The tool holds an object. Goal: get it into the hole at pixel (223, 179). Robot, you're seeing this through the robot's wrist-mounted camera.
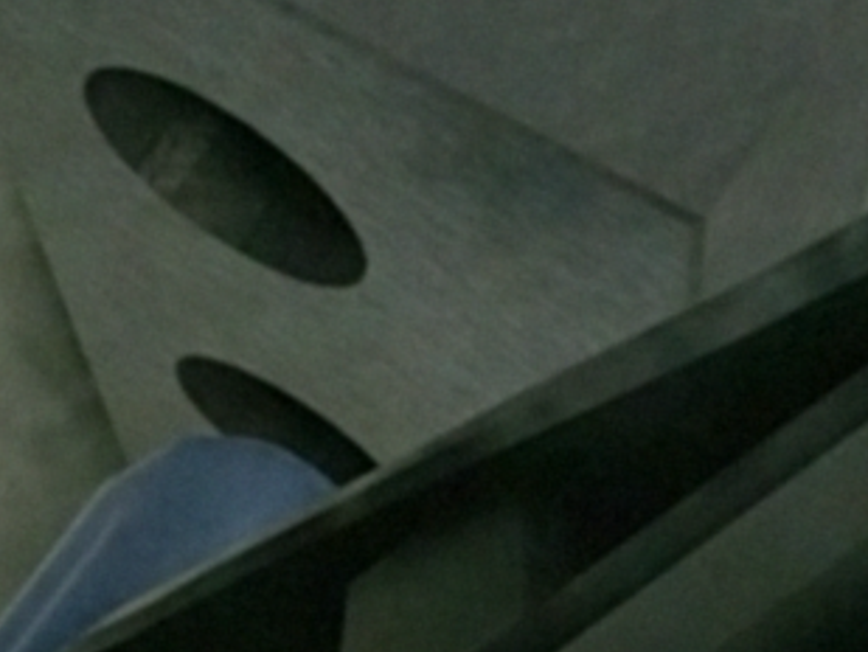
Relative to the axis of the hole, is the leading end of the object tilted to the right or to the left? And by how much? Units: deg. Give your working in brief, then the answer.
Leading end at [303, 491]
10 mm back along its center line: [212, 612]
If it were straight, that would be at [216, 616]
The difference has a component of 5.6 px to the left
At about 15.85 px/mm, that's 5.6 / 15.85 = 0.4 mm
Its back end leans asin(0.4 / 10) = 2° that way, so its leading end points to the right
Final answer: 2° right
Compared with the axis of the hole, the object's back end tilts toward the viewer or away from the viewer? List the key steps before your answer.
Leading end at [303, 491]
10 mm back along its center line: [212, 612]
If it were straight, that would be at [216, 616]
The difference has a component of 1.2 px toward the viewer
At about 3.45 px/mm, that's 1.2 / 3.45 = 0.3 mm
Its back end leans asin(0.3 / 10) = 2° that way, so its leading end points away from the viewer
Final answer: Toward
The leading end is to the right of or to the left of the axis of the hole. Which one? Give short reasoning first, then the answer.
Leading end at [303, 491], hole at [223, 179]
Gap along the axis ≈ 14.6 mm
Pushed straight in, it lands at [426, 314]
Its miss has a component of 242.7 px to the right
Scale that way ≈ 15.26 px/mm
Offset = 242.7 / 15.26 = 15.9 mm
Final answer: Right
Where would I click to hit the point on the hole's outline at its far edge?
[197, 226]
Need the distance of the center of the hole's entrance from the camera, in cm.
20.2 cm
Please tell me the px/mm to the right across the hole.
15.2
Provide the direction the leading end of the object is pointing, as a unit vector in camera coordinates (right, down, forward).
[0.58, -0.76, 0.30]
